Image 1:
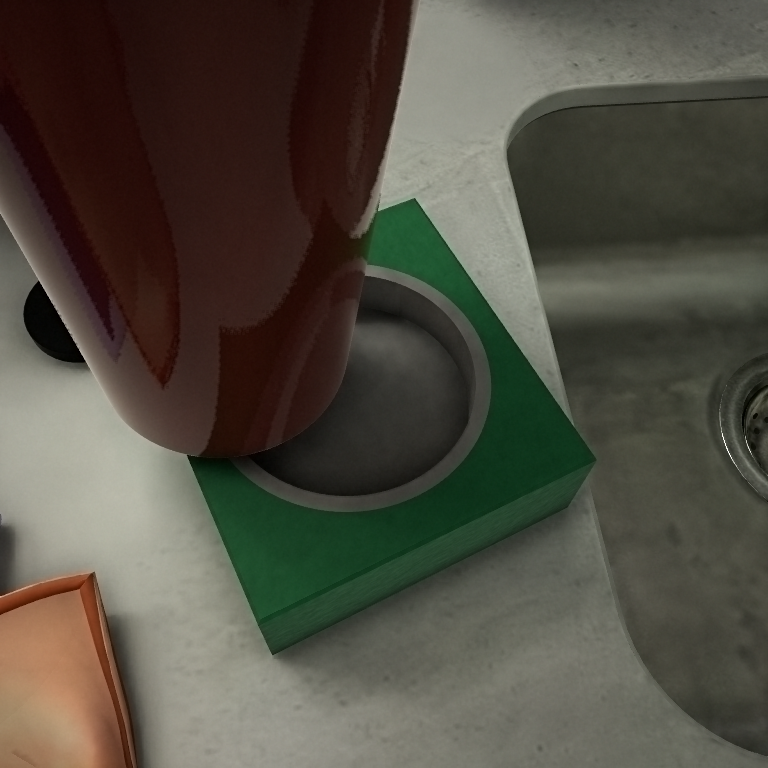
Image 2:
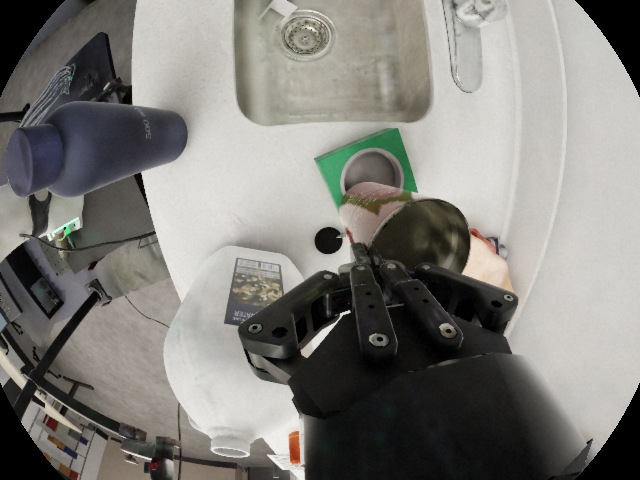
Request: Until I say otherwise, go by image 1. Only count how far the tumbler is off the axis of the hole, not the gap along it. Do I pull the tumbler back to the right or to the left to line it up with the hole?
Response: right
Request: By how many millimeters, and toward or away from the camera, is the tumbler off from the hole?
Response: 12.4 mm away from the camera.
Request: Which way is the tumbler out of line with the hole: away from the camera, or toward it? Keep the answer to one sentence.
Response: It is out of line away from the camera.
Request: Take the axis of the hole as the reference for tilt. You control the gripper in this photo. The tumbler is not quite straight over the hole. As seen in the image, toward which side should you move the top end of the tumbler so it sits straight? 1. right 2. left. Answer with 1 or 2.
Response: 2
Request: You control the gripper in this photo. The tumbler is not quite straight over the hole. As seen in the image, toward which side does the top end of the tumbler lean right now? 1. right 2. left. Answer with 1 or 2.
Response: 1
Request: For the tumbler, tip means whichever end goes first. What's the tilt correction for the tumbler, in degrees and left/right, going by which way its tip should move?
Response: 4° right
